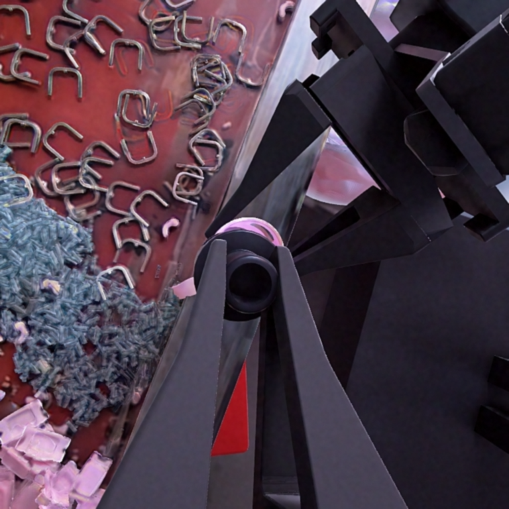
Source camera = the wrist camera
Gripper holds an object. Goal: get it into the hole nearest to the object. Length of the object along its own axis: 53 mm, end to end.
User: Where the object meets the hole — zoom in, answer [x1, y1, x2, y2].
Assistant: [140, 190, 330, 380]
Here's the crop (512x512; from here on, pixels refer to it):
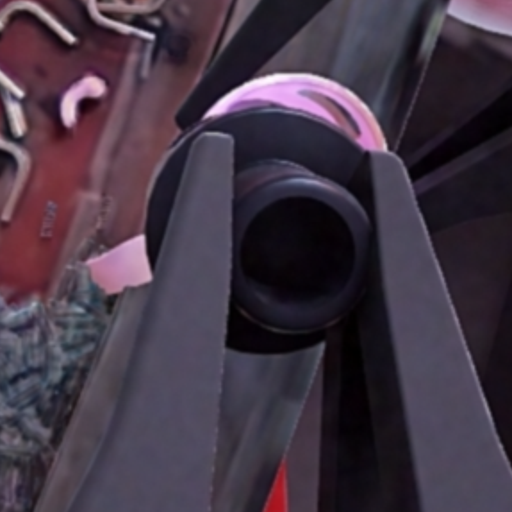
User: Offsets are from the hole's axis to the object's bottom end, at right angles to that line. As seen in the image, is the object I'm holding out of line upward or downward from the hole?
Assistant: downward
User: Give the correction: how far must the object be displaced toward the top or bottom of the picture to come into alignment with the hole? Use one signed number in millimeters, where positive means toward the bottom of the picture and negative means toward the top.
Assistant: -4.5 mm
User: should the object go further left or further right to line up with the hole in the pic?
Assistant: further right
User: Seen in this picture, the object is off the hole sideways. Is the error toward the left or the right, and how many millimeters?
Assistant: Toward the left, 8.8 mm
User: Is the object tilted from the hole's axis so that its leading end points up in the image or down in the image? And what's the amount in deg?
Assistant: up, 1°
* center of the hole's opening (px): x=292, y=173
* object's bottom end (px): x=246, y=210
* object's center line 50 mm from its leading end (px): x=294, y=251
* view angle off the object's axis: 7°
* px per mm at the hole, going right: 6.4
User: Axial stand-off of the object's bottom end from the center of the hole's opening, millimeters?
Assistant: Hard to tell from nearly end-on: probably 9 to 28 mm. A look from the side would help.
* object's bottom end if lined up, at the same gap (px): x=310, y=177
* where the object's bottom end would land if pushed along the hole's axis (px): x=235, y=203
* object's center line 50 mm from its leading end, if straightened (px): x=295, y=242
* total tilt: 1°
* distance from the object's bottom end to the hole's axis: 9.9 mm
